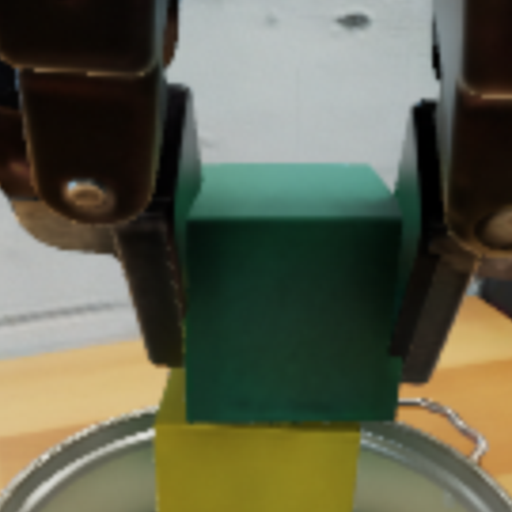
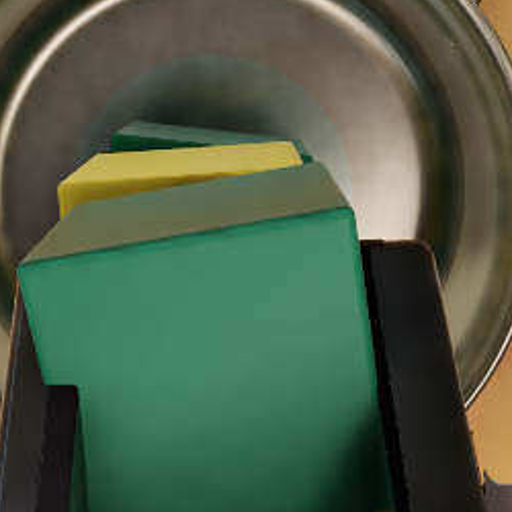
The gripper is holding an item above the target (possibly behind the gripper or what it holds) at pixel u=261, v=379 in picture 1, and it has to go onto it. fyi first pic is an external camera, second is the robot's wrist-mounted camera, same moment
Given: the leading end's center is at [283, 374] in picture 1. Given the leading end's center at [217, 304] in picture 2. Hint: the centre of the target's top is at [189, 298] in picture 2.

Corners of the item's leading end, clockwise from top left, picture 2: [70, 204], [323, 159], [357, 398], [122, 434]
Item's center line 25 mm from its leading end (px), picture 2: [212, 379]
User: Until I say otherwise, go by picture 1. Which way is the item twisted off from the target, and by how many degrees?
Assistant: Counterclockwise, 6.4°
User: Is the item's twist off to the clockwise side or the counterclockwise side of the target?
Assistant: counterclockwise
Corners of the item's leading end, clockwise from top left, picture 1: [187, 334], [361, 333], [397, 423], [186, 426]
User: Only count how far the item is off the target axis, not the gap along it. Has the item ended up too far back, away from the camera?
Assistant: No
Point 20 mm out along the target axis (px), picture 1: [263, 254]
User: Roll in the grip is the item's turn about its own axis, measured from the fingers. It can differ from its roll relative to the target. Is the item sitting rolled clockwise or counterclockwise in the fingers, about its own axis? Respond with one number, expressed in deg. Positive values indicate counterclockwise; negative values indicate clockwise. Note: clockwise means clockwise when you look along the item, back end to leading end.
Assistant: 7.3
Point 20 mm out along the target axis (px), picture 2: [180, 350]
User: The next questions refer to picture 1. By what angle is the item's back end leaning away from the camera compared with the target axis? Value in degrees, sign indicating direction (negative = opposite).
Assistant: -0.7
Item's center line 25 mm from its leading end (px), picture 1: [287, 214]
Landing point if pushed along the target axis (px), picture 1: [283, 381]
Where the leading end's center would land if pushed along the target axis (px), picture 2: [218, 301]
